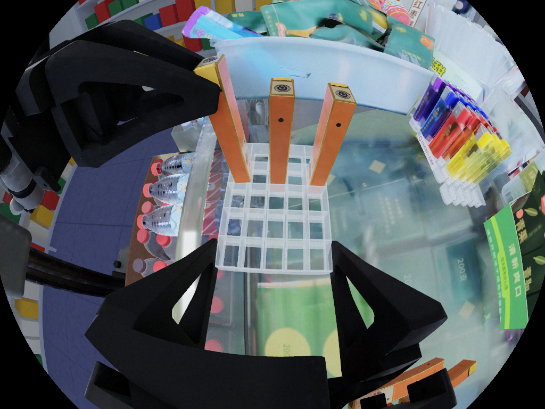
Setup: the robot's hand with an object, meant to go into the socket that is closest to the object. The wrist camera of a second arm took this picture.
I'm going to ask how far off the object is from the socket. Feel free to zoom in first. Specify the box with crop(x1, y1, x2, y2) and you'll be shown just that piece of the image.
crop(180, 90, 300, 210)
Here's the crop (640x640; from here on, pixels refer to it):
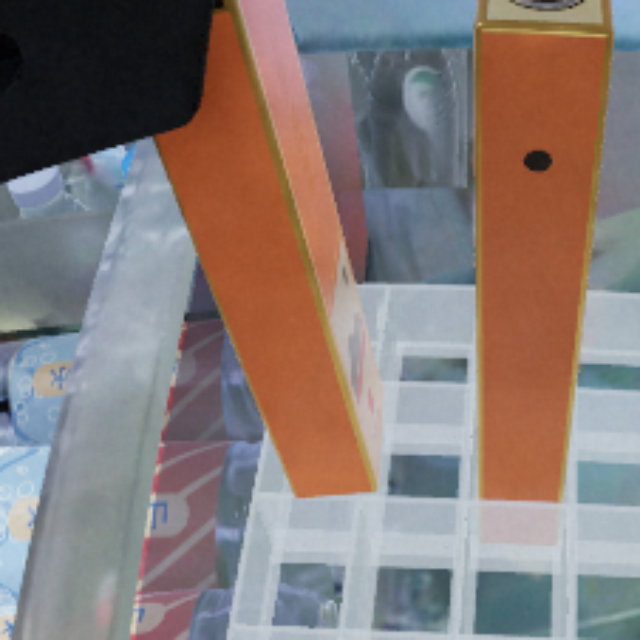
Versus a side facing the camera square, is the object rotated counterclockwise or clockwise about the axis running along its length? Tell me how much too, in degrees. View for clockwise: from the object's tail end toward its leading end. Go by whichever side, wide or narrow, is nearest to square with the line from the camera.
clockwise, 18°
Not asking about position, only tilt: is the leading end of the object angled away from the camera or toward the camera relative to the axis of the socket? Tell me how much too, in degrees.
toward, 5°
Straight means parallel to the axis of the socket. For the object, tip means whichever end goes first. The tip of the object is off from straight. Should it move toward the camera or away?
away
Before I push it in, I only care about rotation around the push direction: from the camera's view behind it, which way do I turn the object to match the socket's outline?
Clockwise
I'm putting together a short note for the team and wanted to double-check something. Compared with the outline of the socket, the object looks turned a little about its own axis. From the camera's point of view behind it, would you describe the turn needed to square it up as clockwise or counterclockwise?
Clockwise
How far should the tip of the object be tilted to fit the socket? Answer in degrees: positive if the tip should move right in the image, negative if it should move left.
-4°
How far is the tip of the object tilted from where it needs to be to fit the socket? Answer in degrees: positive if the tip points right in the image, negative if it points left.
+4°
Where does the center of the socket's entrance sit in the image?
[315, 436]
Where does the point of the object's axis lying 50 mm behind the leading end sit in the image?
[240, 132]
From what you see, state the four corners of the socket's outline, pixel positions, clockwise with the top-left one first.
[280, 383], [370, 384], [355, 494], [258, 491]
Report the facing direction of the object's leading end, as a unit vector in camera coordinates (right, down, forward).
[0.09, 0.50, 0.86]
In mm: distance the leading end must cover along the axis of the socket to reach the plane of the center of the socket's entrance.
1.5 mm
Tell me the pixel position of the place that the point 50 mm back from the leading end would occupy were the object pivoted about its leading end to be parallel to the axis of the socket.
[283, 144]
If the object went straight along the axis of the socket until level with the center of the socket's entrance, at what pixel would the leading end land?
[342, 452]
